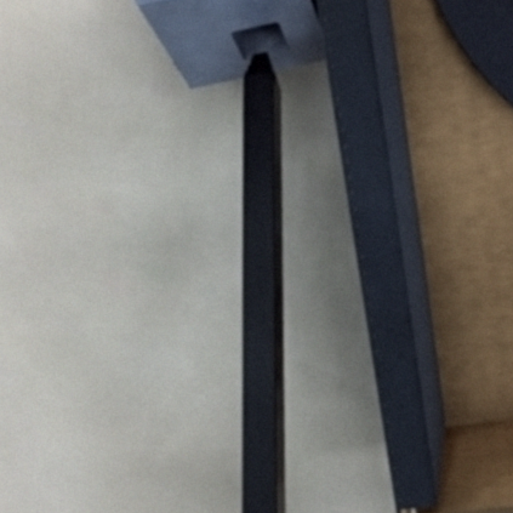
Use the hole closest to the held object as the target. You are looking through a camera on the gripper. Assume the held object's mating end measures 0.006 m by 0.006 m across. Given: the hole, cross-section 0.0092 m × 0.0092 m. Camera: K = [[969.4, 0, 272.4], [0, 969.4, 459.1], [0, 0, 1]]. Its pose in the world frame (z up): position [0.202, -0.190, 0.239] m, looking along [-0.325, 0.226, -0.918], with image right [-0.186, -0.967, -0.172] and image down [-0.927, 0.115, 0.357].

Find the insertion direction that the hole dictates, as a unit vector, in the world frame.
[0.86, 0.00, -0.50]
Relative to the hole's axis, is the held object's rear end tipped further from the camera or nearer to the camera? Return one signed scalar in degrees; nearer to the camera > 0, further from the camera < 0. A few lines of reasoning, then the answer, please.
Leading end at x=261, y=57
50 mm back along its center line: x=262, y=298
If it were straight, that would be at x=281, y=308
The difference has a component of 9.7 px nearer to the camera
At about 1.92 px/mm, that's 9.7 / 1.92 = 5.1 mm
Its rear end leans asin(5.1 / 50) = 6° that way, so its leading end points further from the camera
Answer: 6
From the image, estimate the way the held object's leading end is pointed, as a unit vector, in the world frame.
[0.80, -0.04, -0.60]
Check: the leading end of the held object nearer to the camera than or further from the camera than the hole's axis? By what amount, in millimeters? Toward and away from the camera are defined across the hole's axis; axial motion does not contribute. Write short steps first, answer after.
Leading end at x=261, y=57, hole at x=260, y=41
Gap along the axis ≈ 1.6 mm
Pushed straight in, it lands at x=261, y=49
Its miss has a component of 7.7 px further from the camera
Scale that way ≈ 3.19 px/mm
Offset = 7.7 / 3.19 = 2.4 mm
Answer: further, 2.4 mm
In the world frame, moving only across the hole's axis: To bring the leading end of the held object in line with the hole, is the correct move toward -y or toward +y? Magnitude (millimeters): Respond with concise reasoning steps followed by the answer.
Move to the right ≈ 0.0 mm, along [-0.11, -0.98, -0.18]
Move further from the camera ≈ -2.4 mm, along [-0.49, 0.21, -0.84]
y: 0.0 × -0.98 + -2.4 × 0.21 = -0.5 mm
Answer: -y, 0.5 mm
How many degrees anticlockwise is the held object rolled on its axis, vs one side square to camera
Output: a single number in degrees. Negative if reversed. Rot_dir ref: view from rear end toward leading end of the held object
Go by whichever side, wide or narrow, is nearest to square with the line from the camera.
16
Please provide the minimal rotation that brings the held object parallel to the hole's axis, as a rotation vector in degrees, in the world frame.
[1, -6, 2]
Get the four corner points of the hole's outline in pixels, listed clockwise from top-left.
x=229, y=32, x=278, y=21, x=290, y=50, x=243, y=60
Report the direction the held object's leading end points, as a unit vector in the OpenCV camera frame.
[-0.01, -0.96, 0.28]
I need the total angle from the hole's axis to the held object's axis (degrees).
7 degrees
